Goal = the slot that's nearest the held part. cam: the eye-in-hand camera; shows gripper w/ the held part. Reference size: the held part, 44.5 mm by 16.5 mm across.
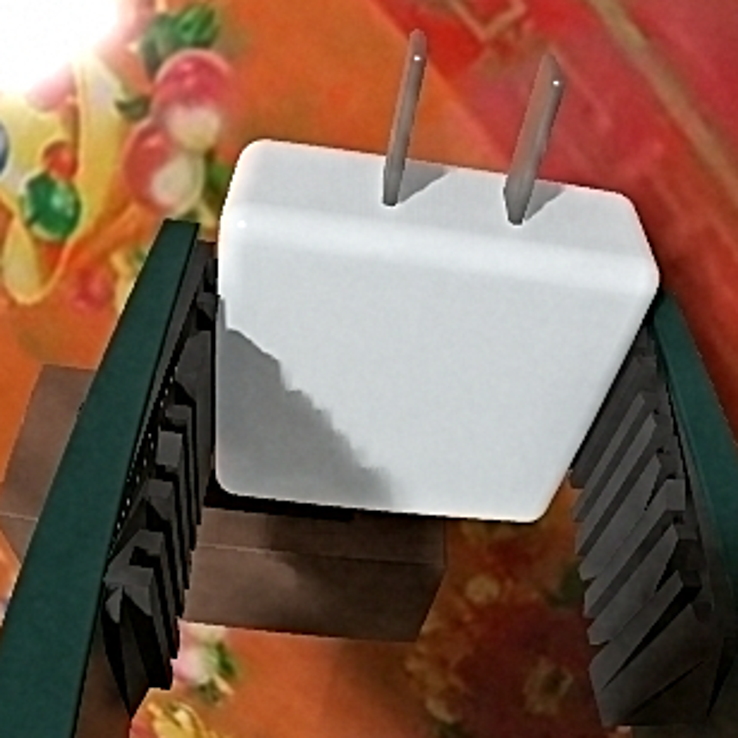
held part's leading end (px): [382, 470]
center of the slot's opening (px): [214, 456]
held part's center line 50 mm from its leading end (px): [461, 160]
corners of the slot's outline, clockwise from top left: [84, 392], [368, 425], [363, 523], [56, 485]
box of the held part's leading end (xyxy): [217, 410, 539, 528]
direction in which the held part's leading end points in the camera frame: [-0.19, 0.75, 0.64]
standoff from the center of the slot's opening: 8.2 mm
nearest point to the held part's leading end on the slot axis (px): [211, 425]
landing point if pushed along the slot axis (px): [376, 499]
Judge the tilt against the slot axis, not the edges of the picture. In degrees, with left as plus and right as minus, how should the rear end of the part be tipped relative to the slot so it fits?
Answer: +2°
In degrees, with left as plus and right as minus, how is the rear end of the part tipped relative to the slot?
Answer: -2°
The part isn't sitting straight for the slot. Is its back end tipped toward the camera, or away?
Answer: Away
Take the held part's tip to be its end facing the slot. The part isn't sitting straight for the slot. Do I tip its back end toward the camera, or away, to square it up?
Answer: Toward
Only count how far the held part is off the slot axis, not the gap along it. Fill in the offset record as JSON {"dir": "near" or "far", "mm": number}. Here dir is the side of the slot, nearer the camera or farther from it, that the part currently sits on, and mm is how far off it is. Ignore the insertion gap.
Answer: {"dir": "near", "mm": 5.9}
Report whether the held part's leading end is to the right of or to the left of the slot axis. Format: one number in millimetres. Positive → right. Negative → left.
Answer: 24.1
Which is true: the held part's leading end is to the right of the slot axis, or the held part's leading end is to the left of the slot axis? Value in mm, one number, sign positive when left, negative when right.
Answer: -24.1
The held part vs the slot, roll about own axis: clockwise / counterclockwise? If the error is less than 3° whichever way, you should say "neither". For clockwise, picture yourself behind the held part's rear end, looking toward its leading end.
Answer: neither
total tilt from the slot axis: 5°
